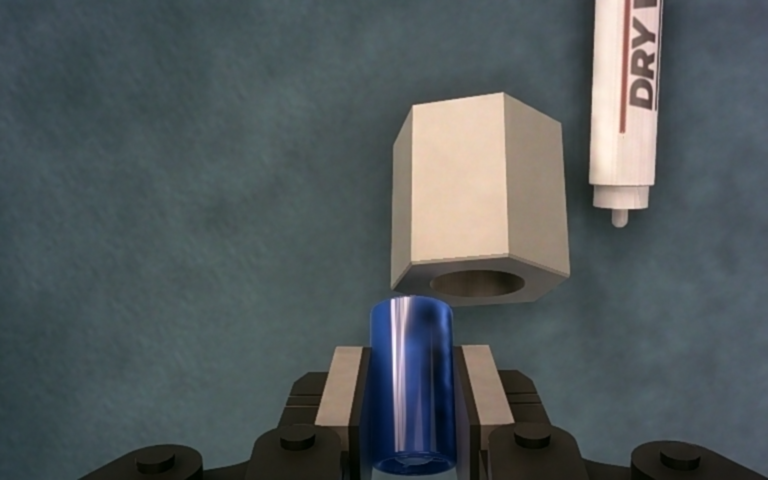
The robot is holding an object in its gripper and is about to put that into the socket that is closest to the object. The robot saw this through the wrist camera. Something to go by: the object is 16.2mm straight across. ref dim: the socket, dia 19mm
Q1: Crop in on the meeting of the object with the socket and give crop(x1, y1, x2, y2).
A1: crop(210, 140, 550, 480)
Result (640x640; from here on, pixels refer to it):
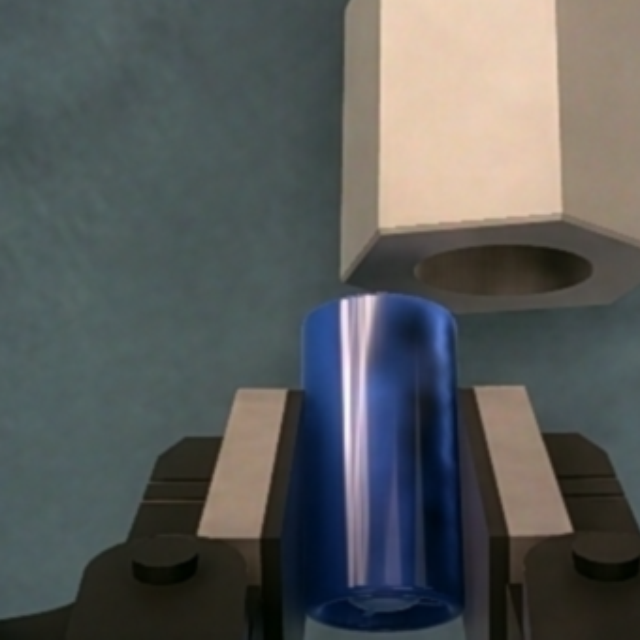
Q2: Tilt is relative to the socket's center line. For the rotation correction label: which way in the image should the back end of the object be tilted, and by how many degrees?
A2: Left, 2.0°
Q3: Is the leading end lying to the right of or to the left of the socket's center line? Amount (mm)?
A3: left, 13 mm
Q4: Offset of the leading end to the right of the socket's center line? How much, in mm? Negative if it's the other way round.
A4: -13
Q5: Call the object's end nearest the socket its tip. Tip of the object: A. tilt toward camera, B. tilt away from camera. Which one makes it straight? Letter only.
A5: A
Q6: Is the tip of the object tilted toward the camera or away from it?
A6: away
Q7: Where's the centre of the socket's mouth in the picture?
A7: (503, 271)
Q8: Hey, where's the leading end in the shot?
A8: (378, 326)
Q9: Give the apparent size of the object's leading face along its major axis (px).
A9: 154 px
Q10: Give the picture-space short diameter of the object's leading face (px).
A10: 65 px
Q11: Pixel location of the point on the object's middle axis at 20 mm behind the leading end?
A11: (382, 510)
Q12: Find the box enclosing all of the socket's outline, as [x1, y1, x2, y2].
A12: [414, 244, 593, 296]
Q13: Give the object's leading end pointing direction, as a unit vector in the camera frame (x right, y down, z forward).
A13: [0.00, -0.87, 0.50]
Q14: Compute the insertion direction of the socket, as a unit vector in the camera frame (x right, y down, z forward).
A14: [0.02, -0.94, 0.34]
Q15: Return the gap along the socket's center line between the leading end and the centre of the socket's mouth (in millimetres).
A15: 6 mm
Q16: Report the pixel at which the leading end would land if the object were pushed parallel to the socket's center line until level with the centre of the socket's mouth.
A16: (379, 270)
